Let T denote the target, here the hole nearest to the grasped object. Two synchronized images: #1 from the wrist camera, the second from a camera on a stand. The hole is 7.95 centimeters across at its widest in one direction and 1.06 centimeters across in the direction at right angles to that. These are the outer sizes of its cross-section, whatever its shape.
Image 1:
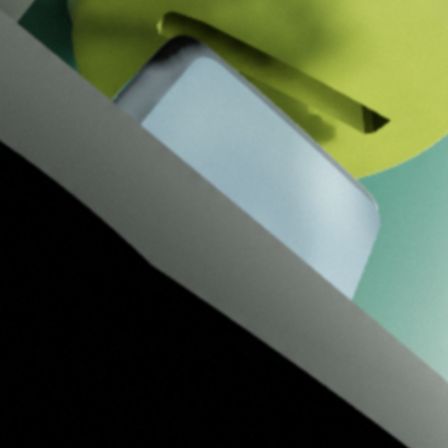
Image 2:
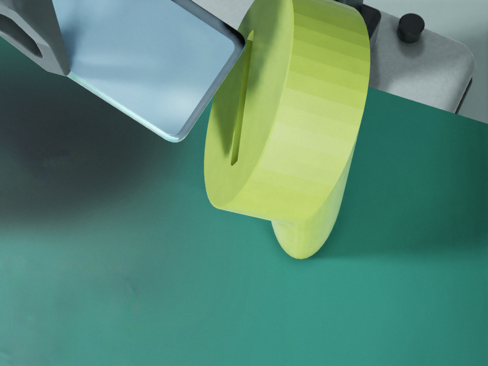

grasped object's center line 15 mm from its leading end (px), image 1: (263, 159)
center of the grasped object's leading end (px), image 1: (284, 122)
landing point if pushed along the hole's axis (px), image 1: (284, 81)
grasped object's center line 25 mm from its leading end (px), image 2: (176, 65)
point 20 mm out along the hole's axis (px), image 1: (283, 133)
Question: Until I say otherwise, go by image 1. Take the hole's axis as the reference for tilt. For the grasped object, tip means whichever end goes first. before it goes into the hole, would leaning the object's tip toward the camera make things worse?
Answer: no
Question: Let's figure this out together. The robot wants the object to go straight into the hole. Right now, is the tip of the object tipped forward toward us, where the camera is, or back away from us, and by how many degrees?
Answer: Back away from us, 9 degrees.
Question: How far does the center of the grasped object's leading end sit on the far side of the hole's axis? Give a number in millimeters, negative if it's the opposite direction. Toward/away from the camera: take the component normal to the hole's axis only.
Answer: +1.7
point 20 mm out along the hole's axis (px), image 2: (207, 86)
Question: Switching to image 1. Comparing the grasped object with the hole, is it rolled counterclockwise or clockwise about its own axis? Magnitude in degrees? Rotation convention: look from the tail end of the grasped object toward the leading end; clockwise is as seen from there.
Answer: counterclockwise, 1 degree
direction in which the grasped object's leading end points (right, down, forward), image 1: [0.52, -0.67, 0.53]
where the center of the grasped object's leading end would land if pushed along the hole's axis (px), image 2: (241, 98)
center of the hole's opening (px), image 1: (283, 77)
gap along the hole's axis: 14.8 mm
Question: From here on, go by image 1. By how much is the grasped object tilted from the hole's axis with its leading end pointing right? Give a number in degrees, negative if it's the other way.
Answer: +22
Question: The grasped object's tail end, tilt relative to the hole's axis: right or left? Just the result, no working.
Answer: left
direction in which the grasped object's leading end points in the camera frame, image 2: [0.84, 0.54, 0.07]
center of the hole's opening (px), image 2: (242, 95)
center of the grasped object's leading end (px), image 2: (216, 91)
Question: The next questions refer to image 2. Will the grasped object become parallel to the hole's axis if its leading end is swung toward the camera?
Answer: no
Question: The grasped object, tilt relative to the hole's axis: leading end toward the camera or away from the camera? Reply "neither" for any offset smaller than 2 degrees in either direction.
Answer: toward
